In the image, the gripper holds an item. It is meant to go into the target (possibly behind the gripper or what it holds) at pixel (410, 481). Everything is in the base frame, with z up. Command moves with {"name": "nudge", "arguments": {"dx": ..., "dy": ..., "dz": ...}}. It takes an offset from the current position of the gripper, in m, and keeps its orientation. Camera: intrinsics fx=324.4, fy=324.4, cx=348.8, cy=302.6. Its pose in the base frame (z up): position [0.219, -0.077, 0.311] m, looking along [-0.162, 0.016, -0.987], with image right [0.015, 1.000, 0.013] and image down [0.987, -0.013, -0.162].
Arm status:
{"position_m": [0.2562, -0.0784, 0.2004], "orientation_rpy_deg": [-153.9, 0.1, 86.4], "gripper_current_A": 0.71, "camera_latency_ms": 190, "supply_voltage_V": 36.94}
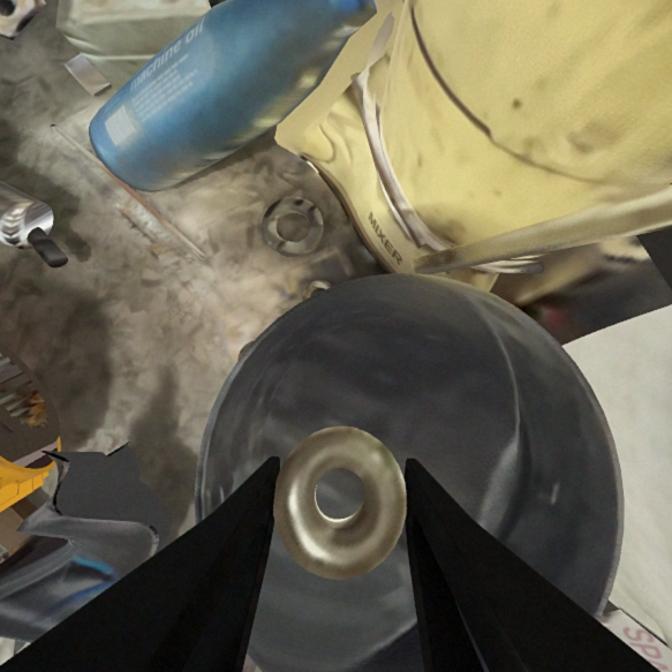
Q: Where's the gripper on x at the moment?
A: 0.2562 m

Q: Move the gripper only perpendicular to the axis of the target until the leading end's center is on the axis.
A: {"name": "nudge", "arguments": {"dx": 0.0019, "dy": 0.0253, "dz": 0.0000}}
